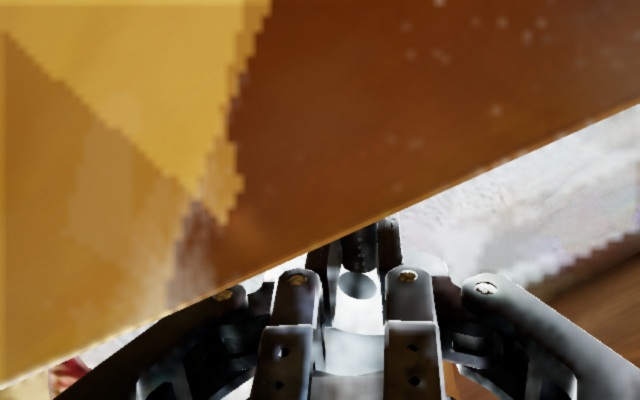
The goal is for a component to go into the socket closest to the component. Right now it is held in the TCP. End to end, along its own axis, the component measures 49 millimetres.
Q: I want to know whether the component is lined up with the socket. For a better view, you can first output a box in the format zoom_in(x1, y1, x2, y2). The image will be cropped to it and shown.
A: zoom_in(290, 210, 400, 320)
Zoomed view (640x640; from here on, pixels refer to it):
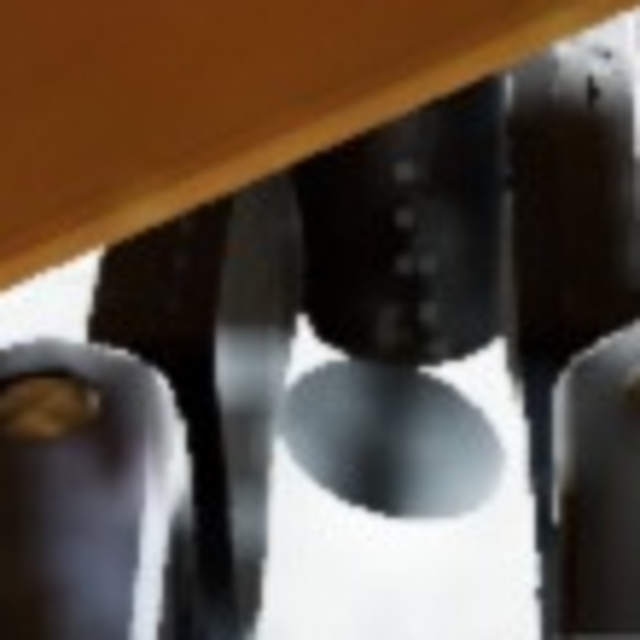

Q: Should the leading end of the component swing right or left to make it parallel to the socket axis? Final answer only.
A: Left

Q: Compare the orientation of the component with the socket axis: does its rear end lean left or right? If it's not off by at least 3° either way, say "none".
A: Left

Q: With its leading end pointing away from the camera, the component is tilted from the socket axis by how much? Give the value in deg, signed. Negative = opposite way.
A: -3

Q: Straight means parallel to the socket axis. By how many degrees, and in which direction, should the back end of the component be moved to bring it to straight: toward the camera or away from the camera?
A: 3°, toward the camera

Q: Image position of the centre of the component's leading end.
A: (409, 329)

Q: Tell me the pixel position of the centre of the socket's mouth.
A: (391, 437)

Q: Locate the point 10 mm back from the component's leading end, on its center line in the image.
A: (399, 179)

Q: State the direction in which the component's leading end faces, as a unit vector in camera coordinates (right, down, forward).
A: [0.08, 0.92, 0.39]

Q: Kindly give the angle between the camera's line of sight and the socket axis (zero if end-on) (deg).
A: 54°

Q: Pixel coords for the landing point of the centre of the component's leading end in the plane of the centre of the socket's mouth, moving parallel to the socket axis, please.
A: (384, 435)
